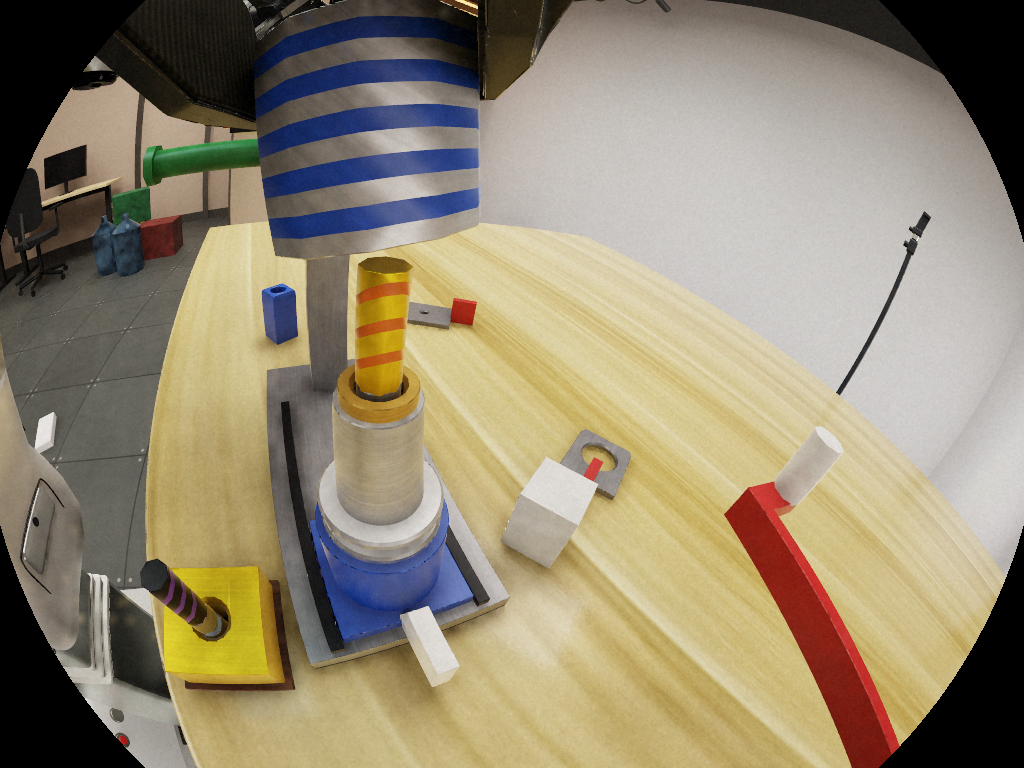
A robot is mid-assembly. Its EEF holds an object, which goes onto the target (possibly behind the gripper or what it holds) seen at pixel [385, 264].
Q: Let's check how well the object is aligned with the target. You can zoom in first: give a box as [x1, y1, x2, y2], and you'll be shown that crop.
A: [200, 20, 540, 360]
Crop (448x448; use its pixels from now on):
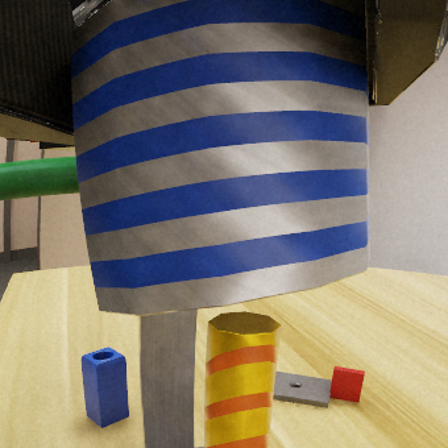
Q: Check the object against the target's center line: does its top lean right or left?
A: left
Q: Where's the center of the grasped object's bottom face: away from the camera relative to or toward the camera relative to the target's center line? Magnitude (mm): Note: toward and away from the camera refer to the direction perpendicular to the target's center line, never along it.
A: 6.3 mm away
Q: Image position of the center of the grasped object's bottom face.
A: (233, 273)
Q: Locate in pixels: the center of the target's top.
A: (245, 322)
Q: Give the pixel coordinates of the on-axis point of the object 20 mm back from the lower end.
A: (223, 158)
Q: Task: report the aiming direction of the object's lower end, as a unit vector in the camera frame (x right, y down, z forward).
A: [-0.01, 0.81, 0.59]
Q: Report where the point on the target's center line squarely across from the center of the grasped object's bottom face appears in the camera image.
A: (249, 282)
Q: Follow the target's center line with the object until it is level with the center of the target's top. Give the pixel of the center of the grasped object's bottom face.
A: (229, 309)
